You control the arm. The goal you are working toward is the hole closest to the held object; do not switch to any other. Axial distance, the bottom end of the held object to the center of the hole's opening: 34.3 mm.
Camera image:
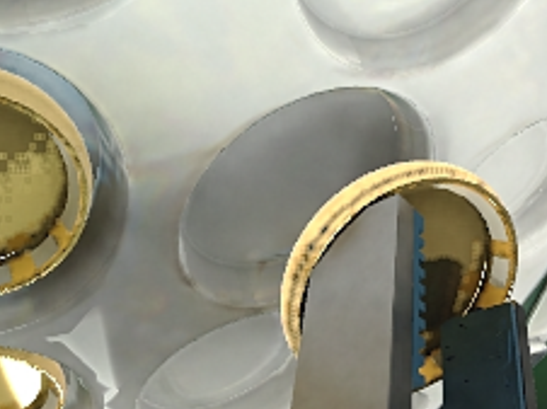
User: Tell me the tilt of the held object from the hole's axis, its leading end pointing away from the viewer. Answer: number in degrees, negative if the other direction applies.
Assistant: 21
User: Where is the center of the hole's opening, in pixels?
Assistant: (316, 210)
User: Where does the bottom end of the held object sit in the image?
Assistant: (397, 278)
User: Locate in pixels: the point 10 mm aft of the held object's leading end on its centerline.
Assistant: (417, 295)
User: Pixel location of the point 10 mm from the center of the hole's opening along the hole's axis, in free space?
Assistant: (332, 233)
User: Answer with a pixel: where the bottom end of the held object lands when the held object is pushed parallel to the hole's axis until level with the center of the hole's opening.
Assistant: (335, 196)
